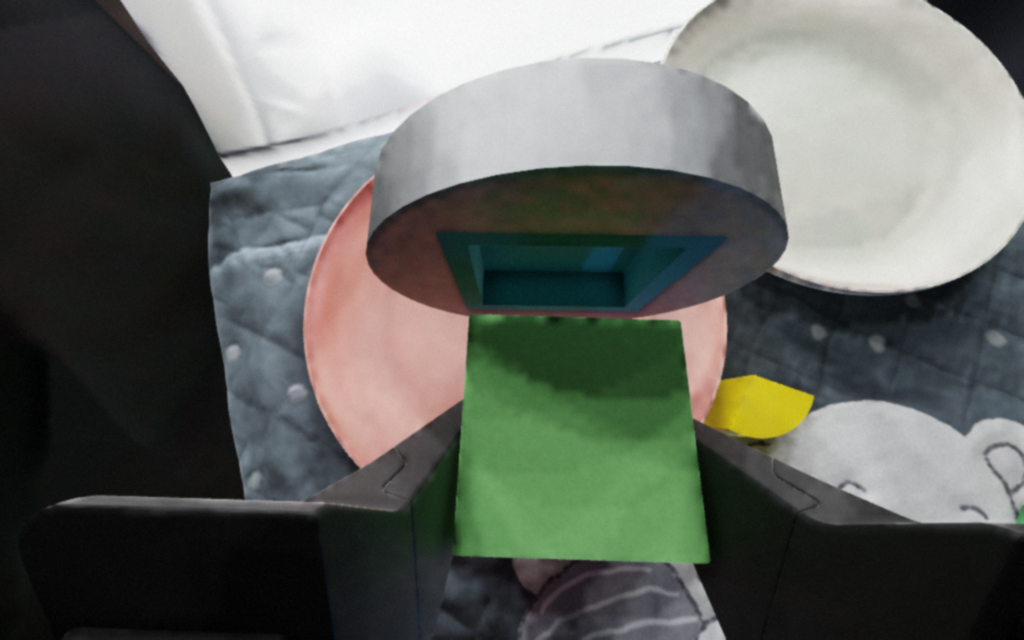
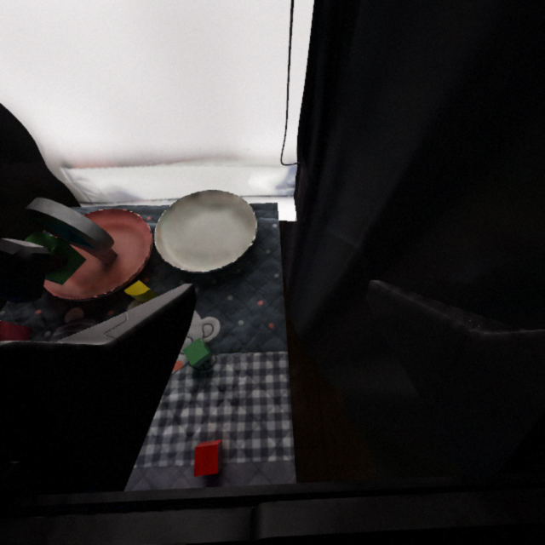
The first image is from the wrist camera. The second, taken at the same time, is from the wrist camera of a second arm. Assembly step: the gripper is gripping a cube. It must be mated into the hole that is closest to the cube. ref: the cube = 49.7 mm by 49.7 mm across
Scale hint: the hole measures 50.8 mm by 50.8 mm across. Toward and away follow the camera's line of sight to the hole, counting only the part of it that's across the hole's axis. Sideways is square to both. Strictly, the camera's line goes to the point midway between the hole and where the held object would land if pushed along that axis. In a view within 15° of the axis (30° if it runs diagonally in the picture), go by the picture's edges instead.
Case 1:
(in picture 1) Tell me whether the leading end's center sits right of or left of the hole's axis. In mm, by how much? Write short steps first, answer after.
Leading end at (561, 345), hole at (562, 282)
Gap along the axis ≈ 17.9 mm
Pushed straight in, it lands at (560, 287)
Its miss has a component of 2.3 px left
Scale that way ≈ 3.37 px/mm
Offset = 2.3 / 3.37 = 0.7 mm
So: 0.7 mm left
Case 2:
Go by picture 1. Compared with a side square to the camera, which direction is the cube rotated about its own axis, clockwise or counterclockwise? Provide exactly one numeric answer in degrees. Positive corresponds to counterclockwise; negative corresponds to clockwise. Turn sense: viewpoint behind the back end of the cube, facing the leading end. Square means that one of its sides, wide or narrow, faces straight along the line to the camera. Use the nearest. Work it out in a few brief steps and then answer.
Across its leading end, its midline runs from (476, 342) to (646, 348)
Square to the camera, that would run from (478, 345) to (649, 344)
So it's rolled about 8° clockwise
So: -8
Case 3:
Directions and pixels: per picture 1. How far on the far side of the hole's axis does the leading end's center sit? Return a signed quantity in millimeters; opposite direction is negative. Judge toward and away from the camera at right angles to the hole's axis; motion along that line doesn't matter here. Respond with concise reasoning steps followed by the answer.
Picture 1: leading end at (561, 345), hole at (562, 282)
Picture 2: leading end at (62, 245), hole at (68, 235)
Let g be the gap along the axis, d the offset away from picture 1's camera, and s the offset to the right in picture 1
s ≈ -0.7 mm
In picture 1 it looks 18.3 mm out along the axis: 0.95 g + 0.33 d = 18.3
In picture 2 it looks 3.3 mm across the axis (right is positive): 0.86 d + 0.51 s = 3.3
Solving: g = 17.8 mm, d = 4.3 mm
So: +4.3
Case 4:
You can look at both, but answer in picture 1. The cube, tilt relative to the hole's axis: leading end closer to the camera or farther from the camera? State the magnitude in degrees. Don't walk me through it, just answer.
6 degrees farther
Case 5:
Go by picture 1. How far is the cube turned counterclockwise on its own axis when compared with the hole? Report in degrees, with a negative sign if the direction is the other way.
0
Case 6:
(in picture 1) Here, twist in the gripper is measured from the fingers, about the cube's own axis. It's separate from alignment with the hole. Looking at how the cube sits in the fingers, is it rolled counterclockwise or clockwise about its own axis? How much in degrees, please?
1 degree clockwise
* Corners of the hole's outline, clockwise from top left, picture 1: (467, 244), (687, 248), (624, 307), (482, 304)
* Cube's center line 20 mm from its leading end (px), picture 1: (562, 415)
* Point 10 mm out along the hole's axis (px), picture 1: (563, 315)
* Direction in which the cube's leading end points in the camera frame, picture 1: [0.03, -0.94, 0.34]
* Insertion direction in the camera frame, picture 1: [0.02, -0.97, 0.24]
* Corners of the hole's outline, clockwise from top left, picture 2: (39, 220), (68, 228), (94, 248), (68, 240)
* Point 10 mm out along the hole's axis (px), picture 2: (63, 240)
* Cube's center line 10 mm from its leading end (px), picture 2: (57, 250)
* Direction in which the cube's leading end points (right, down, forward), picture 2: [0.30, -0.80, 0.52]
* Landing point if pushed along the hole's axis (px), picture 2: (70, 236)
